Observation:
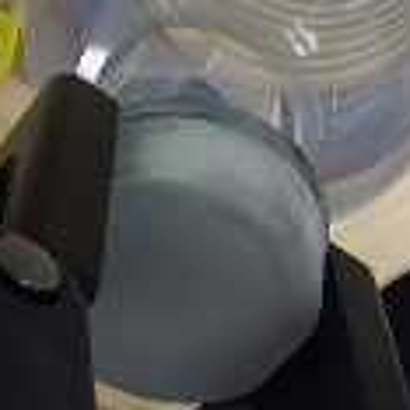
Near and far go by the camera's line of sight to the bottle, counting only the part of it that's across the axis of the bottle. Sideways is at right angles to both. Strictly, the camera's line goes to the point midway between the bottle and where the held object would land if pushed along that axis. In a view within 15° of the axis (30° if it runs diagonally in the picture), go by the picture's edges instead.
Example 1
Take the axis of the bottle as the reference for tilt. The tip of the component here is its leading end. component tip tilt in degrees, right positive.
-9

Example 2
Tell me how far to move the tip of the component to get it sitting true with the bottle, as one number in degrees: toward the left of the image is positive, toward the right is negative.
-9°

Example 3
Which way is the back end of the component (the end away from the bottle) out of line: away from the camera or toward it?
Away from the camera

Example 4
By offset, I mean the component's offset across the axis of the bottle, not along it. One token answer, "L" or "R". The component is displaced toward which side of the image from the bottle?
R
